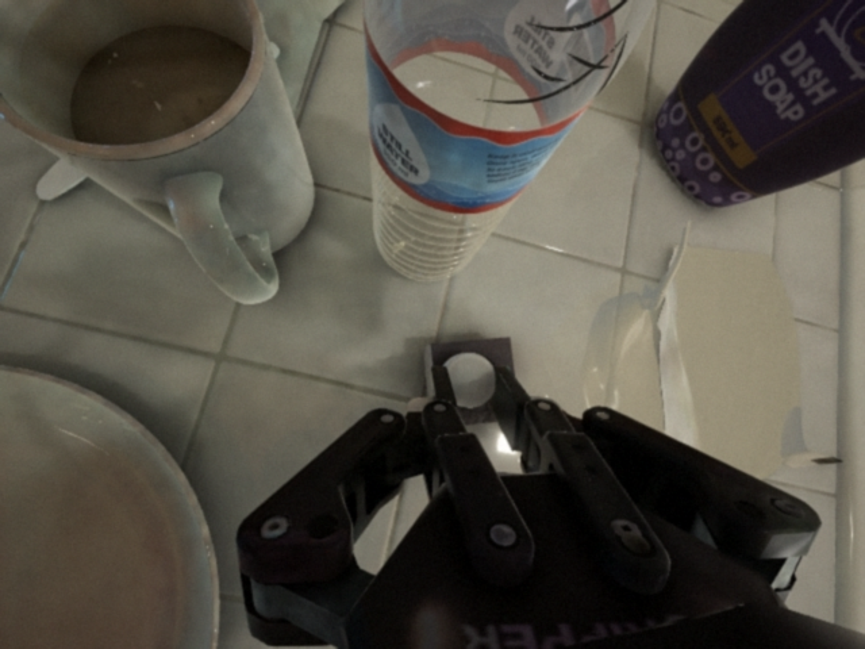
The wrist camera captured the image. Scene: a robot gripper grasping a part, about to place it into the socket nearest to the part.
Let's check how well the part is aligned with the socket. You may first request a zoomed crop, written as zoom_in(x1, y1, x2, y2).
zoom_in(380, 310, 520, 450)
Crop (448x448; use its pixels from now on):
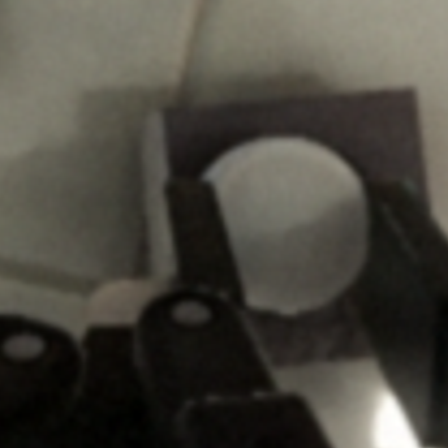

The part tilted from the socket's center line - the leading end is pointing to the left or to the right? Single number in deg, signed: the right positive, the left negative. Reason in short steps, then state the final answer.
Leading end at x=271, y=223
10 mm back along its center line: x=285, y=223
If it were straight, that would be at x=287, y=223
The difference has a component of 2.2 px to the left
At about 6.67 px/mm, that's 2.2 / 6.67 = 0.3 mm
Its tail end leans asin(0.3 / 10) = 2° that way, so its leading end points to the right
=> 2

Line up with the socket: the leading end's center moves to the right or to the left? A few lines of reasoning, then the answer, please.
Leading end at x=271, y=223, socket at x=299, y=223
Gap along the axis ≈ 2.5 mm
Pushed straight in, it lands at x=268, y=223
Its miss has a component of 31.2 px to the left
Scale that way ≈ 6.2 px/mm
Offset = 31.2 / 6.2 = 5.0 mm
=> Right

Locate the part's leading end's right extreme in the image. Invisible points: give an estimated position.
x=353, y=223

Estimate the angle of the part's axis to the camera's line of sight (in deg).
11°

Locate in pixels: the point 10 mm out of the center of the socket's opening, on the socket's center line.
x=316, y=223

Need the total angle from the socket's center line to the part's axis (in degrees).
2°
